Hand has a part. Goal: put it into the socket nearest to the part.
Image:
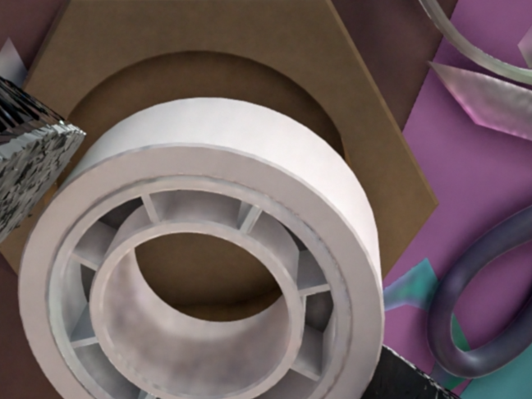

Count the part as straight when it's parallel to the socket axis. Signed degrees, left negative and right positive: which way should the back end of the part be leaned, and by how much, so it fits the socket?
+7°
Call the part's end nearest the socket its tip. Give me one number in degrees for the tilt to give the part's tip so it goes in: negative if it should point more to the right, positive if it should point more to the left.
+7°
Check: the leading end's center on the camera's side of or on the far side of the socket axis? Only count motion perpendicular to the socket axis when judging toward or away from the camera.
camera's side
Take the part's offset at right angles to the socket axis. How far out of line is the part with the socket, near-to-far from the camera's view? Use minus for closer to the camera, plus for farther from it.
-0.8 mm
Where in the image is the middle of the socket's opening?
(198, 202)
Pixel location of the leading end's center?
(214, 250)
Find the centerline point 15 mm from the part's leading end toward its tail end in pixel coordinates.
(200, 298)
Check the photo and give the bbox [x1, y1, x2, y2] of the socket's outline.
[45, 50, 355, 337]
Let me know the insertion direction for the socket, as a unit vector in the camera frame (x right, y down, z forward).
[0.04, -0.32, 0.95]
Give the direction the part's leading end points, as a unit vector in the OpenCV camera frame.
[0.17, -0.34, 0.92]
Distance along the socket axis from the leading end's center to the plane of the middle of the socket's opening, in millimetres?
21.0 mm
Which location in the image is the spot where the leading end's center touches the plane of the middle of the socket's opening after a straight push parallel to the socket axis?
(215, 199)
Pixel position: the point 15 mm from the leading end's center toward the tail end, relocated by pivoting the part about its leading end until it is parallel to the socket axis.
(213, 296)
